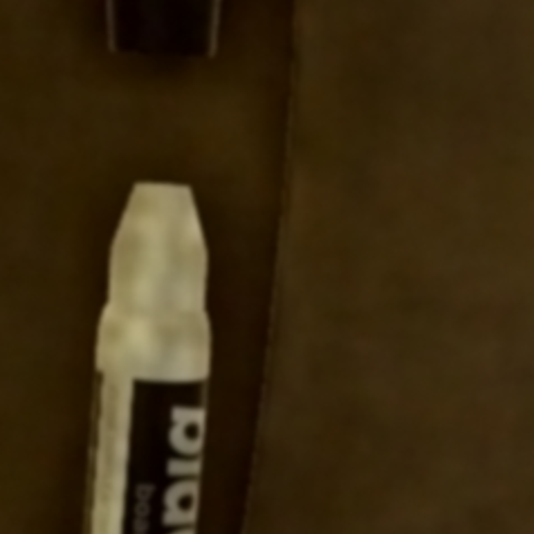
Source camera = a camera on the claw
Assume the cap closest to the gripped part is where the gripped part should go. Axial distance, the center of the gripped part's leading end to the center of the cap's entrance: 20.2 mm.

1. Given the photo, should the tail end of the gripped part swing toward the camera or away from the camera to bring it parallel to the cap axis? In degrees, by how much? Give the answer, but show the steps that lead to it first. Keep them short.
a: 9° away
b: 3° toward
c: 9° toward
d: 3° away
If it were straight, the gripped part would be seen about 97° from end-on
It's seen about 88° from end-on
Its tail end leans 97 - 88 = 9° toward the camera, so its leading end points away from the camera
=> a

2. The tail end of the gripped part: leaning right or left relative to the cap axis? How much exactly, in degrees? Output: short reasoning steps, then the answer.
Leading end at (162, 185)
50 mm back along its center line: (141, 504)
If it were straight, that would be at (144, 486)
The difference has a component of 1.7 px left
At about 6.1 px/mm, that's 1.7 / 6.1 = 0.3 mm
Its tail end leans asin(0.3 / 50) = 0° that way
=> 0°

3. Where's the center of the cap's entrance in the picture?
(162, 52)

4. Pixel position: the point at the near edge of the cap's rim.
(162, 51)

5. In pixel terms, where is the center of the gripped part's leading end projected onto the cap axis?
(158, 183)

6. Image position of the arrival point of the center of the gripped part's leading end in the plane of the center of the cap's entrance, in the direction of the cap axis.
(166, 52)
